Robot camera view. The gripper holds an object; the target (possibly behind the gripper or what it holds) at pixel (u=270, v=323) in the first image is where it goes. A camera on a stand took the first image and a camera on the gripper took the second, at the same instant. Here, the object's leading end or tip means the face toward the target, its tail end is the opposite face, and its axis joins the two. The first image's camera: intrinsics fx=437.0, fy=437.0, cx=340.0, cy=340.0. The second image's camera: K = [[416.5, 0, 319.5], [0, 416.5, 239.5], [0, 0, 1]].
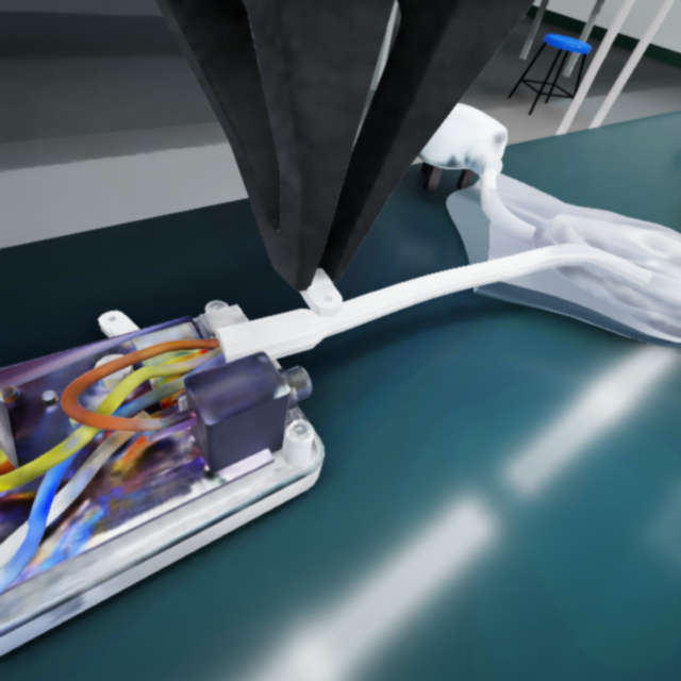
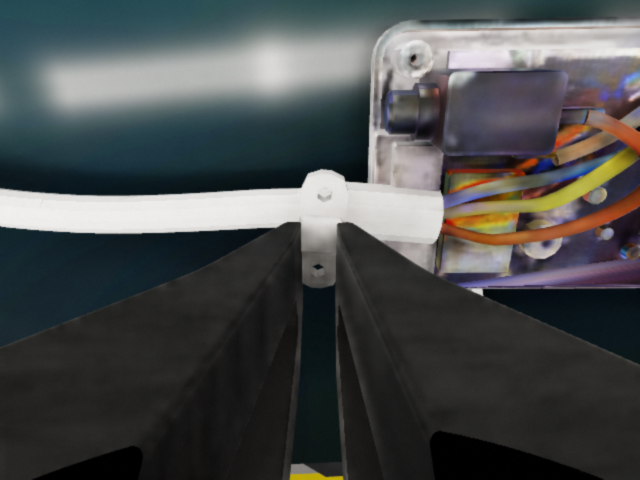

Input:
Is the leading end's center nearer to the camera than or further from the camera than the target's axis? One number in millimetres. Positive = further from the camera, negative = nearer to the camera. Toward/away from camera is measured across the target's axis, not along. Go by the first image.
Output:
4
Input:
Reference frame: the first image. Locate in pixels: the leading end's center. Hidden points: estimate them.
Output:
[313, 289]
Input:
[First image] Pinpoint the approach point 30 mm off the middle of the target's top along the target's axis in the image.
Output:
[276, 225]
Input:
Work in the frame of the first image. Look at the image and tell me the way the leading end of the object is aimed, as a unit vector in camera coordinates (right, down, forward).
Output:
[-0.17, 0.68, 0.72]
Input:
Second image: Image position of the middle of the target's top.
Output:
[374, 221]
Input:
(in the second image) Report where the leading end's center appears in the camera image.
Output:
[321, 227]
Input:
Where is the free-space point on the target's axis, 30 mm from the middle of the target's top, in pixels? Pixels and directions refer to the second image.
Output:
[397, 299]
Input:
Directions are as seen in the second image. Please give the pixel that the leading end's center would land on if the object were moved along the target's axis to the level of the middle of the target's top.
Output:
[322, 209]
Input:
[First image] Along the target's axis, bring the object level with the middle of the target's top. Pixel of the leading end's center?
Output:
[309, 318]
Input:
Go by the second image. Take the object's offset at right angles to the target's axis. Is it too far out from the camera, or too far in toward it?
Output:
Too far in toward the camera, 4 mm.
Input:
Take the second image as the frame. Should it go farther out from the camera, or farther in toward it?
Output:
Farther out from the camera, 4 mm.
